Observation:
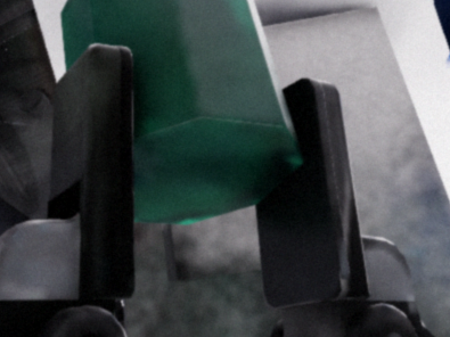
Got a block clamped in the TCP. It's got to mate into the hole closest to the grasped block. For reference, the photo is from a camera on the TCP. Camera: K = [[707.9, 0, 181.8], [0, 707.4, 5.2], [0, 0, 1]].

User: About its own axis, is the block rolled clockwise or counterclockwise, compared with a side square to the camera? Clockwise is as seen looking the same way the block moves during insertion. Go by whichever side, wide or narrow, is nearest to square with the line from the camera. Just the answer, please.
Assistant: Clockwise
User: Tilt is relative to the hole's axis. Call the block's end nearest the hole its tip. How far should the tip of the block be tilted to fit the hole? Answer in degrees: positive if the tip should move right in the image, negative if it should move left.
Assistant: -12°
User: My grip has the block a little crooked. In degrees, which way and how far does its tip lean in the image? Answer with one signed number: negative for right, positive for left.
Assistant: -12°
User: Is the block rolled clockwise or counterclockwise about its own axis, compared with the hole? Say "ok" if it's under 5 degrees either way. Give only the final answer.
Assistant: ok
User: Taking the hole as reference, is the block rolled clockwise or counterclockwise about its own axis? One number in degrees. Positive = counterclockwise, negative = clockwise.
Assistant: +3
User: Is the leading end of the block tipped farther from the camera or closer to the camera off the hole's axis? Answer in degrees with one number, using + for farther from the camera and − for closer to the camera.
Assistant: 0
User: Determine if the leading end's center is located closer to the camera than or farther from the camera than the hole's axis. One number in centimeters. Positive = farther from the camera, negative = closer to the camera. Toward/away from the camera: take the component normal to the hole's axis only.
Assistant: -0.1
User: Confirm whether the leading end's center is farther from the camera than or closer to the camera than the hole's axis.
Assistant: Closer
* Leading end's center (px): [204, 125]
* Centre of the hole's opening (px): [237, 182]
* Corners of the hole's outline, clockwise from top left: [150, 120], [298, 94], [340, 256], [167, 285]
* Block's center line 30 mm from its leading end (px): [153, 54]
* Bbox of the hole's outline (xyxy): [150, 94, 340, 285]
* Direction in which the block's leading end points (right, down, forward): [0.33, 0.55, 0.77]
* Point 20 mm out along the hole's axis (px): [231, 147]
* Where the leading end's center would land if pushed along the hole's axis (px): [219, 191]
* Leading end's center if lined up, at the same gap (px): [226, 114]
